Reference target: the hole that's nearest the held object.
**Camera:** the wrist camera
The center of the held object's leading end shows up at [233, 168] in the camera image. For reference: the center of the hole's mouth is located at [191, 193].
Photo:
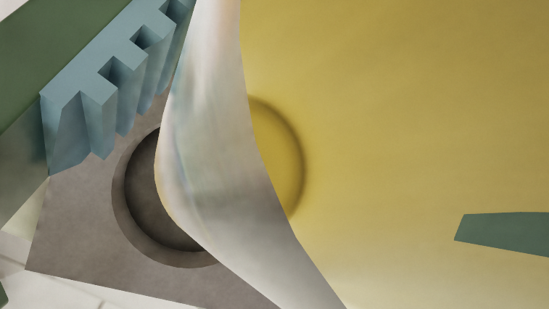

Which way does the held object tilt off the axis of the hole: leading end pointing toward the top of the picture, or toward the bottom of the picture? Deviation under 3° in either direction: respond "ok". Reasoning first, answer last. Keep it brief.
Leading end at [233, 168]
50 mm back along its center line: [278, 156]
If it were straight, that would be at [241, 189]
The difference has a component of 31.4 px toward the top of the picture
At about 3.93 px/mm, that's 31.4 / 3.93 = 8.0 mm
Its tail end leans asin(8.0 / 50) = 9° that way, so its leading end points toward the bottom of the picture
Answer: Down
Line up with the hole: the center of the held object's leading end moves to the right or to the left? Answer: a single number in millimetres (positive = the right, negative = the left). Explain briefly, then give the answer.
Leading end at [233, 168], hole at [191, 193]
Gap along the axis ≈ 8.2 mm
Pushed straight in, it lands at [232, 166]
Its miss has a component of 41.6 px to the right
Scale that way ≈ 2.6 px/mm
Offset = 41.6 / 2.6 = 16.0 mm
Answer: -16.0
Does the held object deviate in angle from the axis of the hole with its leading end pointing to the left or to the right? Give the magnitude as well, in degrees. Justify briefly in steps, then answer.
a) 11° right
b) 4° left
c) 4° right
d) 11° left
Leading end at [233, 168]
50 mm back along its center line: [278, 156]
If it were straight, that would be at [241, 189]
The difference has a component of 37.4 px to the right
At about 3.93 px/mm, that's 37.4 / 3.93 = 9.5 mm
Its tail end leans asin(9.5 / 50) = 11° that way, so its leading end points to the left
Answer: d
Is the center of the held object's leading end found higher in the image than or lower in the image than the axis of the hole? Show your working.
Leading end at [233, 168], hole at [191, 193]
Gap along the axis ≈ 8.2 mm
Pushed straight in, it lands at [232, 166]
Its miss has a component of 26.3 px toward the top of the picture
Scale that way ≈ 2.55 px/mm
Offset = 26.3 / 2.55 = 10.3 mm
Answer: Higher
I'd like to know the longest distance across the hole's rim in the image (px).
156 px
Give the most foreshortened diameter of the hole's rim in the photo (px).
150 px
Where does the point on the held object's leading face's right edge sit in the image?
[302, 168]
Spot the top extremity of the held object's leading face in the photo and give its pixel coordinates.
[230, 95]
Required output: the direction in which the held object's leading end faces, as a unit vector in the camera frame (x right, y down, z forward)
[-0.33, 0.10, 0.94]
